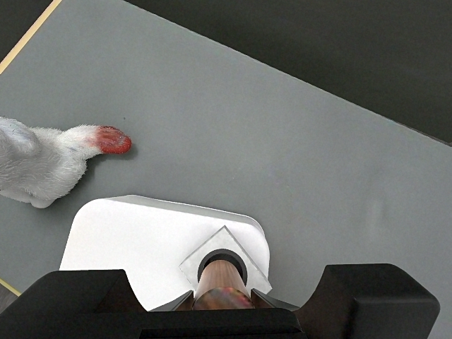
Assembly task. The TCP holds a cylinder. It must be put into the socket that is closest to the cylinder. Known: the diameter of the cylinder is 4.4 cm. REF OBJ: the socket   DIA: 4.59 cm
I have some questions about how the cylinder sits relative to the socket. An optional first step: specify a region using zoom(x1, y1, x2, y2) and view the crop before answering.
zoom(150, 199, 290, 339)
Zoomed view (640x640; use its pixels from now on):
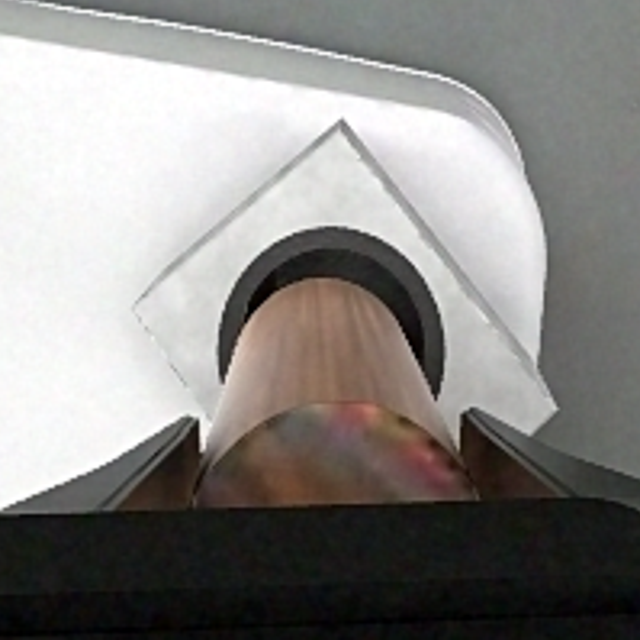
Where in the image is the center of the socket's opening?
[331, 348]
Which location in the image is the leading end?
[321, 379]
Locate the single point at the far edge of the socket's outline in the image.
[319, 453]
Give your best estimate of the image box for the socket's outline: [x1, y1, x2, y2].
[237, 248, 424, 453]
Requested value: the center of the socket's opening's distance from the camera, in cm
23.6 cm
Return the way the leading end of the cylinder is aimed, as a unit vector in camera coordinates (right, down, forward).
[-0.05, 0.29, 0.95]
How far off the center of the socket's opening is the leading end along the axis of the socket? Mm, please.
3.4 mm
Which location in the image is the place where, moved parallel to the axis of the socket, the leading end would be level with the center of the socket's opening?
[322, 373]
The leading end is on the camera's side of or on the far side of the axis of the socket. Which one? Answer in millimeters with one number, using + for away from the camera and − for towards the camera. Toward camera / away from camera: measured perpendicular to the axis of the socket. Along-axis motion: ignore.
5.7
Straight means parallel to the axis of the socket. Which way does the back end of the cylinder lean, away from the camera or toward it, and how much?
Toward the camera, 6 degrees.
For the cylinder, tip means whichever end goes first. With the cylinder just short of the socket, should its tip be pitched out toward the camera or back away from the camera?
Out toward the camera
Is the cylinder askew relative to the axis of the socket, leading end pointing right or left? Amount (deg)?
Left, 3°
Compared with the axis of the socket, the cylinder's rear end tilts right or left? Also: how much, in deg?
Right, 3°
